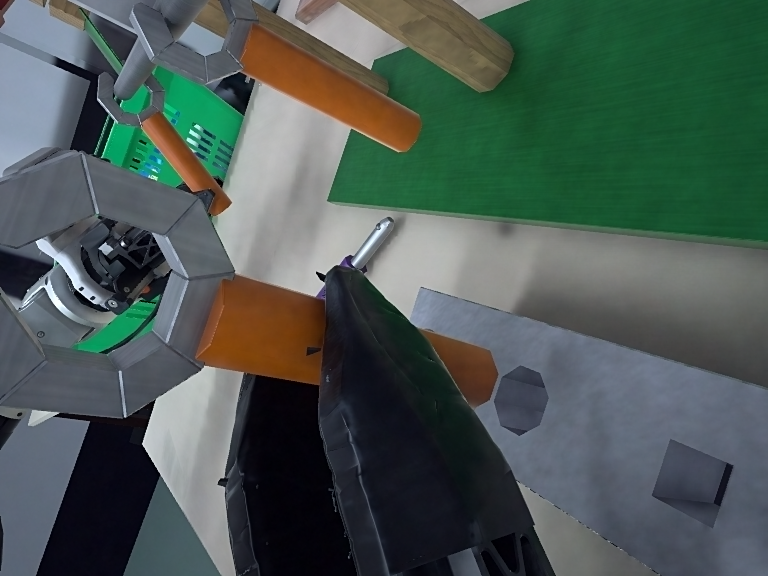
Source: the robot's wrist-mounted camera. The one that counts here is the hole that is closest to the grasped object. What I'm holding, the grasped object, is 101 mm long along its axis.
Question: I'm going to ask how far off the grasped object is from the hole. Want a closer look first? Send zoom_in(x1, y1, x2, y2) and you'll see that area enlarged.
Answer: zoom_in(410, 250, 680, 520)
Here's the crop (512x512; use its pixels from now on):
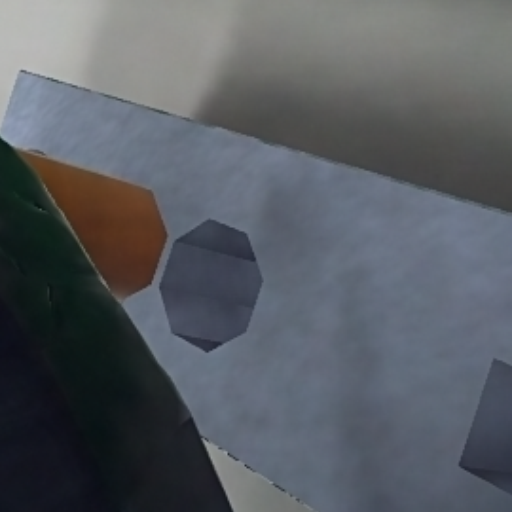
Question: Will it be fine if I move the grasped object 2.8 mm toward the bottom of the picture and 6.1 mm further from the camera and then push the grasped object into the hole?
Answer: No. Swing the grasped object's rear end 8° further from the camera, pivoting on its leading end. Then make that move, and guide it straight in.
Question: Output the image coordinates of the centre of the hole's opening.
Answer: (208,284)
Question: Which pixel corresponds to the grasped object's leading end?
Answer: (116,240)
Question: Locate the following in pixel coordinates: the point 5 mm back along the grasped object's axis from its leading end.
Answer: (90,234)
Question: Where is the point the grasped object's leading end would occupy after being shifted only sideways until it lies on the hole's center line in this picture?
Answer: (80,253)
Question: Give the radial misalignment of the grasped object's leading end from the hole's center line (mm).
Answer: 6.7
